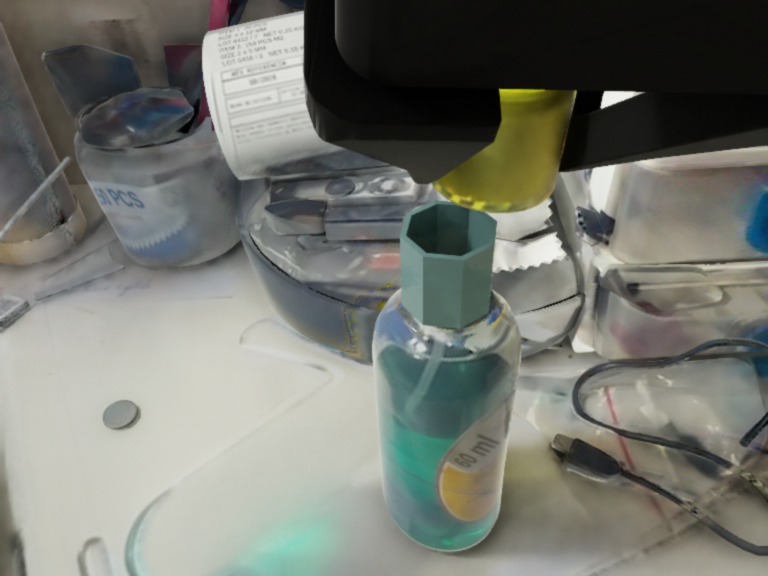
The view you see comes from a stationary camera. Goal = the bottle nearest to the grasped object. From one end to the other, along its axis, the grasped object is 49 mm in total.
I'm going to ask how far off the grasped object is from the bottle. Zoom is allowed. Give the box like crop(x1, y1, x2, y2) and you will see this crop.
crop(320, 30, 640, 350)
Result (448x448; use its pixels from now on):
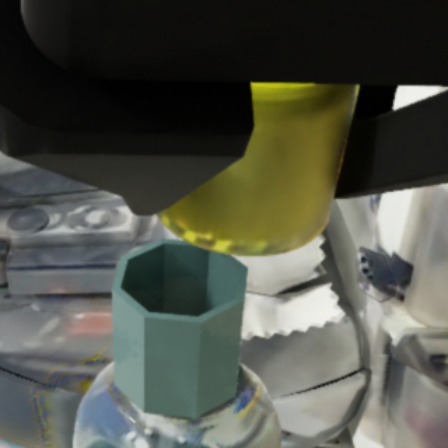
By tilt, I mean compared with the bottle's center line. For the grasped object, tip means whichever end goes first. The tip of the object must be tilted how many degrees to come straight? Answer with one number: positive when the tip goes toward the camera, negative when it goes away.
-2°
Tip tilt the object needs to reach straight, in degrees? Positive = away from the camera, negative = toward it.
+2°
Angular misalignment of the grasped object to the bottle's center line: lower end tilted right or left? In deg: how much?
4° left
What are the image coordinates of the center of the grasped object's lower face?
(237, 207)
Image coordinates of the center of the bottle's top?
(180, 278)
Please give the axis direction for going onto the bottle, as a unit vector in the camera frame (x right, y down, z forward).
[0.04, 0.74, 0.68]
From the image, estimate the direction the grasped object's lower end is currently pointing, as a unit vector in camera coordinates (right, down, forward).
[-0.03, 0.75, 0.66]
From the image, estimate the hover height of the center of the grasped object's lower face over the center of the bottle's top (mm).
13.9
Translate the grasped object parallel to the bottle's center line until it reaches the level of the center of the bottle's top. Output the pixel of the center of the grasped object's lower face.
(231, 277)
